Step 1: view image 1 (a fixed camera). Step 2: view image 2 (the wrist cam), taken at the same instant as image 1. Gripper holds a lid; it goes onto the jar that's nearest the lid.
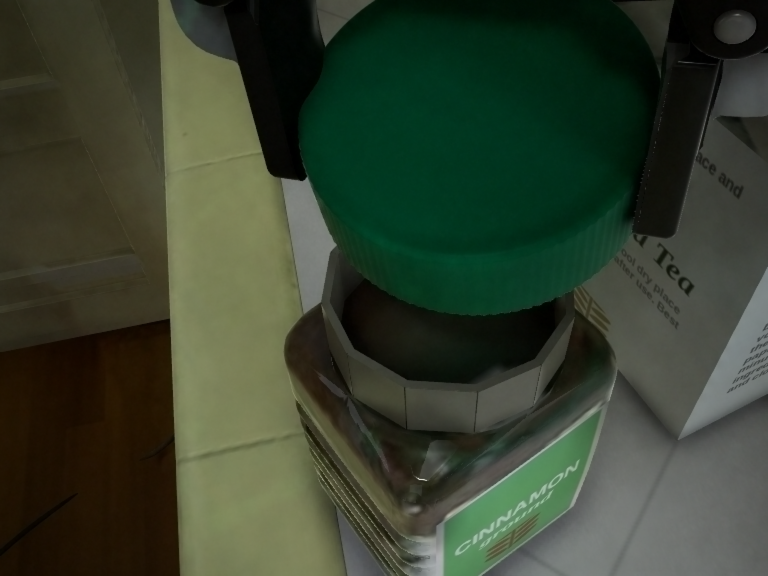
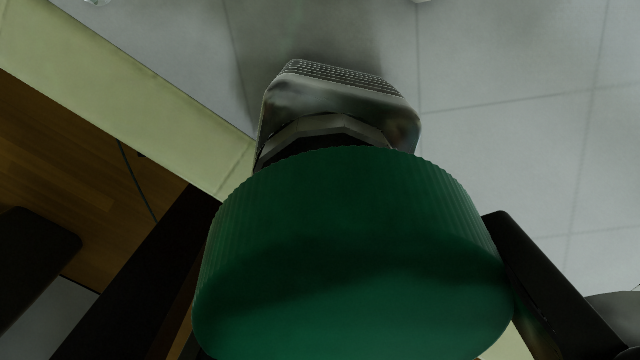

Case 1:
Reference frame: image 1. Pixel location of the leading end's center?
x=479, y=164

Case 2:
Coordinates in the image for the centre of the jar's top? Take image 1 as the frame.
x=447, y=283

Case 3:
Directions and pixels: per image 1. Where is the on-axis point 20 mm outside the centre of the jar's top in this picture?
x=448, y=226

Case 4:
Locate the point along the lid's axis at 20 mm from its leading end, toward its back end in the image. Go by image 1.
x=471, y=102

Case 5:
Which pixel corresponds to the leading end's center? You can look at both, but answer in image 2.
x=343, y=255

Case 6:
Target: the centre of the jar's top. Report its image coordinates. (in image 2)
x=329, y=209

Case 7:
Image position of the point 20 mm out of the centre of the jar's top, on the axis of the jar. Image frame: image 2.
x=331, y=242

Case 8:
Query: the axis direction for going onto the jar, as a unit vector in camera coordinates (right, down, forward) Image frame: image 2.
[0.00, -0.41, 0.91]

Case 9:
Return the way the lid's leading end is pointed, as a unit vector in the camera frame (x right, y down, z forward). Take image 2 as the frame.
[-0.05, -0.62, 0.78]

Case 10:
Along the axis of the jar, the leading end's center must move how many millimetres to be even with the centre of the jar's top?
35 mm

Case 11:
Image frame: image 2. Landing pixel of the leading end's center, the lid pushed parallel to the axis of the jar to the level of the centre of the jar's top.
x=336, y=193

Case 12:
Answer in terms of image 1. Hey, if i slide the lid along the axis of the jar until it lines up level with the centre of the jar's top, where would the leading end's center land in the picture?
x=472, y=272

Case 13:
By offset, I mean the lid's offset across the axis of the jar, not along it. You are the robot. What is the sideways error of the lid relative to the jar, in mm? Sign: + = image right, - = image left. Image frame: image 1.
+6 mm

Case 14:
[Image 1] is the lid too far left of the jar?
no

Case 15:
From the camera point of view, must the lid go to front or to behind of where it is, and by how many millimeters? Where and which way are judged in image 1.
To front, 4 mm

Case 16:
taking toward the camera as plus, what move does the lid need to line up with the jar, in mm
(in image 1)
+4 mm

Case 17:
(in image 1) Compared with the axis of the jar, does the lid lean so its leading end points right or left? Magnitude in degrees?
right, 6.2°

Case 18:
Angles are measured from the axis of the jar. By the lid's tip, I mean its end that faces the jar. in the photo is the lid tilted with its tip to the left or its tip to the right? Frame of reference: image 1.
right

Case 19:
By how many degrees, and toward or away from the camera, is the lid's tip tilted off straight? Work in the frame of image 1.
13.1 degrees, away from the camera.

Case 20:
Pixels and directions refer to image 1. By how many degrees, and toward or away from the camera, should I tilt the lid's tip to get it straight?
13.1 degrees, toward the camera.

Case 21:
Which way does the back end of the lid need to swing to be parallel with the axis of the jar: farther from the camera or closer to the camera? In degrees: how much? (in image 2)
closer, 14.4°

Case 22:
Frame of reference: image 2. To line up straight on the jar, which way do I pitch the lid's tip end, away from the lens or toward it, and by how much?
Away from the lens, 14.4°

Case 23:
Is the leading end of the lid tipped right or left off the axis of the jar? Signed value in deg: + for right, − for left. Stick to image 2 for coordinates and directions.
-1.6

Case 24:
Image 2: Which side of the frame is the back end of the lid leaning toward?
Right
